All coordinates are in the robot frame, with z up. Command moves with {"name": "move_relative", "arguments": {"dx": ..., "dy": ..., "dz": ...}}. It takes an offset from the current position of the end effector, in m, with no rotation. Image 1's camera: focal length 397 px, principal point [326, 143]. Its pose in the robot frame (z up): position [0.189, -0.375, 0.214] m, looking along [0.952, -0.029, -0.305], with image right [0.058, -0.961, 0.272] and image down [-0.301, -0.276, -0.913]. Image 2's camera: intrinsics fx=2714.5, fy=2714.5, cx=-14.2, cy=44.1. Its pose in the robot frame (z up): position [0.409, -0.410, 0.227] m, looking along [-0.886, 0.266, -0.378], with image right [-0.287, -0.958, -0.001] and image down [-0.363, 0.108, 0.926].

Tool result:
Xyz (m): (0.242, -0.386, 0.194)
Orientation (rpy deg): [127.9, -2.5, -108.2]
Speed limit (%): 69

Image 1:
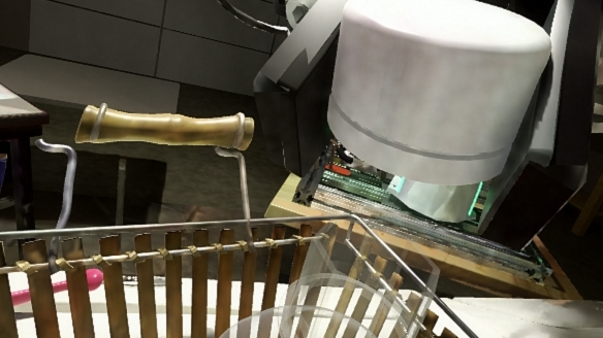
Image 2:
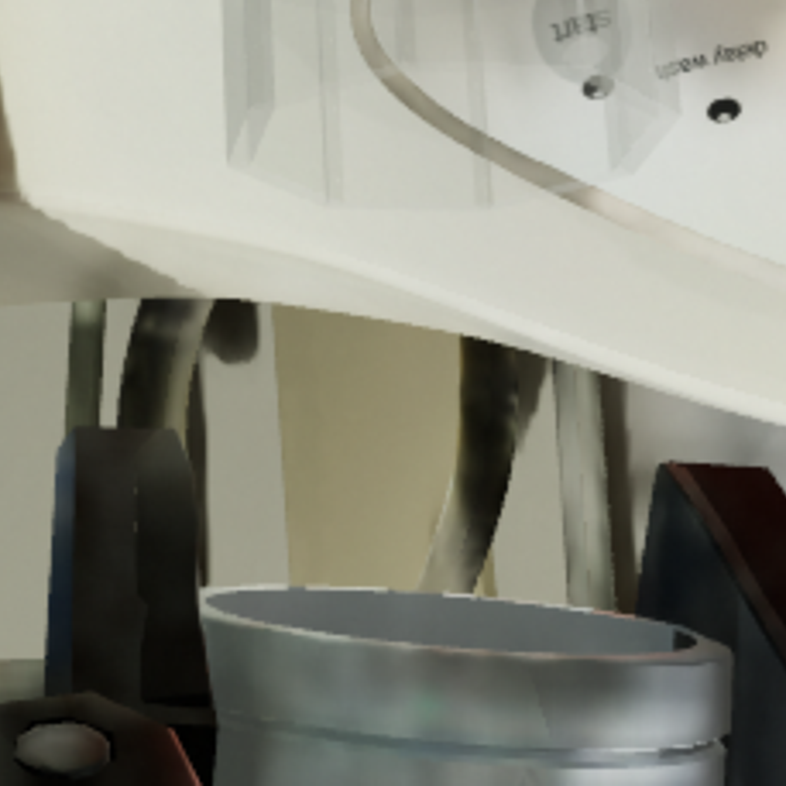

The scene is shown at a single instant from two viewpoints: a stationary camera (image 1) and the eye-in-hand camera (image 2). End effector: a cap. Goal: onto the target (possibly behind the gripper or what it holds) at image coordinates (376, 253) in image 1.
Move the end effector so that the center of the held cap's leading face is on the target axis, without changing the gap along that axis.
{"name": "move_relative", "arguments": {"dx": 0.002, "dy": -0.002, "dz": 0.000}}
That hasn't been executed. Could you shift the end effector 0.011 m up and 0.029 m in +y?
{"name": "move_relative", "arguments": {"dx": 0.000, "dy": 0.029, "dz": 0.011}}
